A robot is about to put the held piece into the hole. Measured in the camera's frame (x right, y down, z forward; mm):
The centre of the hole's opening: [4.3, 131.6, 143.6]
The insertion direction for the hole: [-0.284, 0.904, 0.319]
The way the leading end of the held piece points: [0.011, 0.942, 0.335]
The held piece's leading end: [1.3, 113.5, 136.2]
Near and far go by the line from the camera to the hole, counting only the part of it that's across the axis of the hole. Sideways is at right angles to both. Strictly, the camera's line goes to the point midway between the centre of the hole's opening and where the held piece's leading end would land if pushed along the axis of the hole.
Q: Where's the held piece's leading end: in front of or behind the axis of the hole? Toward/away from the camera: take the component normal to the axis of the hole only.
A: In front

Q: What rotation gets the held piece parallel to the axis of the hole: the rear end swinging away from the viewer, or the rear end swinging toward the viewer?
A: Away

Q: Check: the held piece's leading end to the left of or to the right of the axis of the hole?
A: Left

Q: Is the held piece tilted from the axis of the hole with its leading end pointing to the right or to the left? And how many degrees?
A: Right, 15.0°
